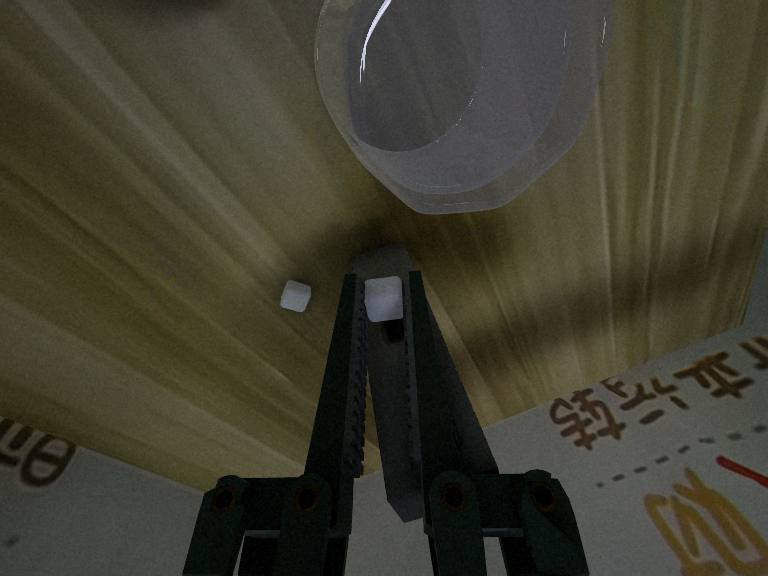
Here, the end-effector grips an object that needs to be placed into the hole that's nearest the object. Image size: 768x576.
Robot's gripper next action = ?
Tilt the object's rear end 7° to the left and 7° away from the viewer, pivoting on its leading end. Roll it 5° anticlockwise, as seen from its rear end. Shift the object 5 mm to the right. Then push it straight in.
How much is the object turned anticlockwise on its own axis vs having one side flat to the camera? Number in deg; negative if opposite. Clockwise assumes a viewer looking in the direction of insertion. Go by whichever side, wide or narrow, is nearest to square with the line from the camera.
-2
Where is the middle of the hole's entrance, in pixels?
[403, 325]
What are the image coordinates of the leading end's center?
[386, 311]
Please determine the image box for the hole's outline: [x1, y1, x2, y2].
[383, 311, 424, 341]
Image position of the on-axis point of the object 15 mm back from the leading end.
[382, 288]
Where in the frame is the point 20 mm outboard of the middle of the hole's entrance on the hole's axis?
[392, 294]
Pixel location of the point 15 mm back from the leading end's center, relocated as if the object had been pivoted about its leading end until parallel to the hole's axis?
[377, 286]
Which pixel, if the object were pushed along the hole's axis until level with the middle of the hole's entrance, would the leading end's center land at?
[393, 330]
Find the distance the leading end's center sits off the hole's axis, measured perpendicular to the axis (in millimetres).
5 mm
